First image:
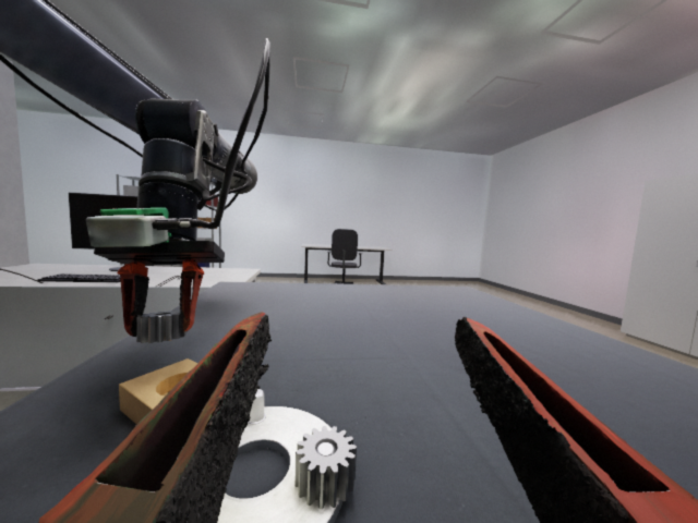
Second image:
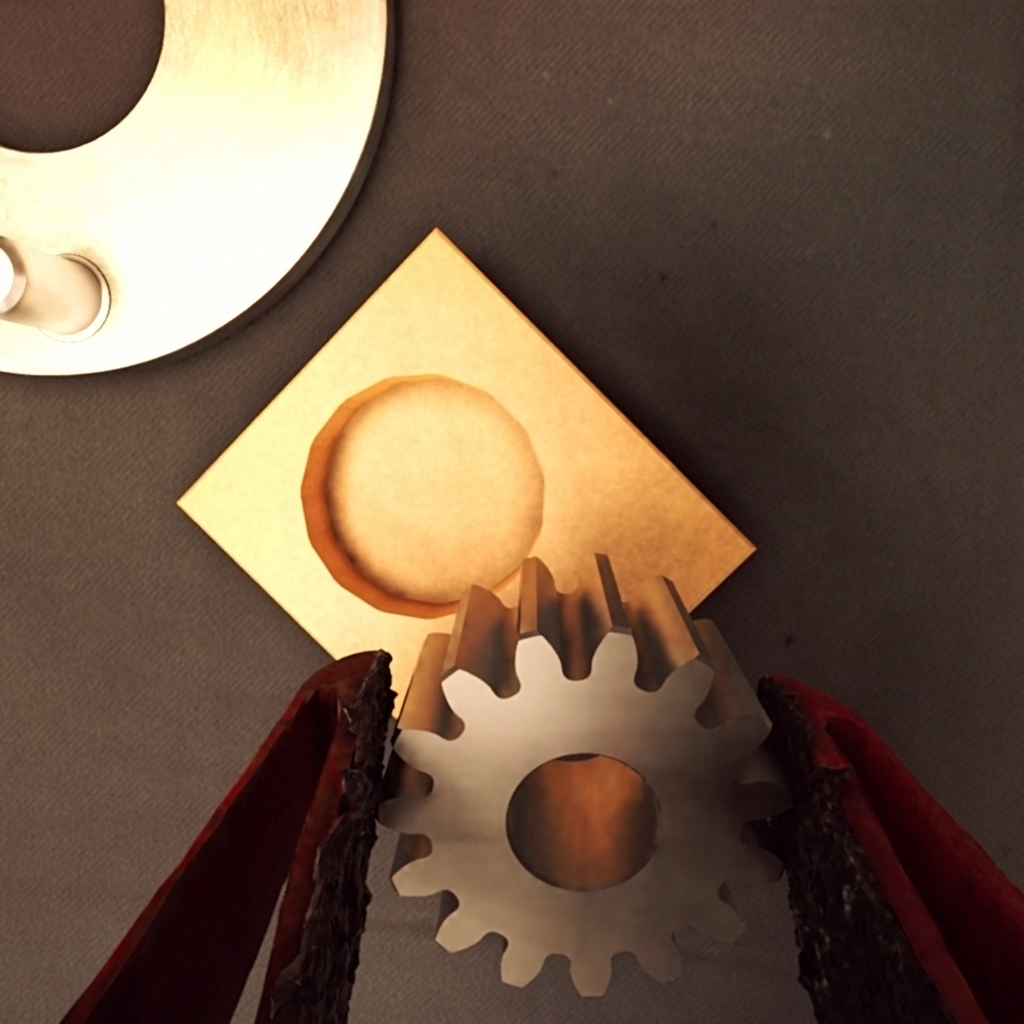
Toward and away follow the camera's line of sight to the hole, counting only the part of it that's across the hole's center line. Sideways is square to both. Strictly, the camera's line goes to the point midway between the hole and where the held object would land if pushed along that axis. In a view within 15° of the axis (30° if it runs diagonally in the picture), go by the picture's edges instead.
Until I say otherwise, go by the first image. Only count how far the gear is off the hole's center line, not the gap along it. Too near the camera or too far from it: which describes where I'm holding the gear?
Too far from it.
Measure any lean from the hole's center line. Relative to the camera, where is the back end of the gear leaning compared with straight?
Away from the camera
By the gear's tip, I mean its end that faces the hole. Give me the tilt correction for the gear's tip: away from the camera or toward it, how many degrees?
Away from the camera, 9°
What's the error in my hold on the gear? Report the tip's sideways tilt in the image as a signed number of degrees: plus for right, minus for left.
-2°
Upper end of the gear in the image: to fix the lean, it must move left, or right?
left
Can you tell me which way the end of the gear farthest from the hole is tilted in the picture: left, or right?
Right
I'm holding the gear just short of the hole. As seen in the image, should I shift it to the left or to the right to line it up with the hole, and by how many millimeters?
To the right, 16 mm
